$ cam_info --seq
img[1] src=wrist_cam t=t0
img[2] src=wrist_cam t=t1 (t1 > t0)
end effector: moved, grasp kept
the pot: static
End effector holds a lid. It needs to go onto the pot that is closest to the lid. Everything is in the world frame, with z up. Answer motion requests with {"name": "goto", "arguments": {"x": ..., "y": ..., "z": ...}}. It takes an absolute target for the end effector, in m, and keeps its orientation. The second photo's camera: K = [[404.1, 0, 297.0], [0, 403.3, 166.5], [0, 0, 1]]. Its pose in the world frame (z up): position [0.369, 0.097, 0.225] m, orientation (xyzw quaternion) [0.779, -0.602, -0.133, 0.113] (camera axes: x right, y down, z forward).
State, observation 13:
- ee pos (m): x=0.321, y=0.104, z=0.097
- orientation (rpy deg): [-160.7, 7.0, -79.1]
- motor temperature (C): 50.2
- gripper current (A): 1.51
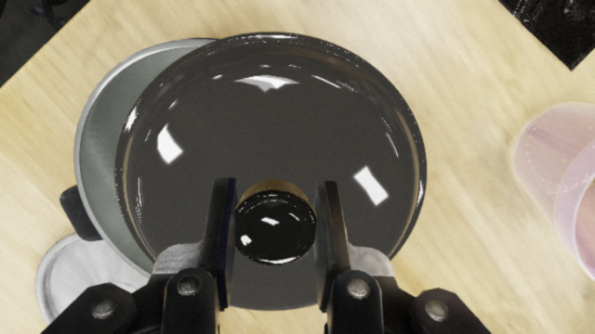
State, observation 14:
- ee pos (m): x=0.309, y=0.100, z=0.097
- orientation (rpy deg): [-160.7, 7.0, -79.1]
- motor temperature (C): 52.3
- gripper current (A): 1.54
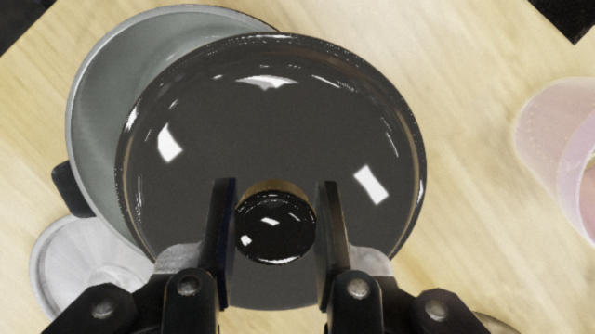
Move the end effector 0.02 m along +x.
{"name": "goto", "arguments": {"x": 0.329, "y": 0.100, "z": 0.097}}
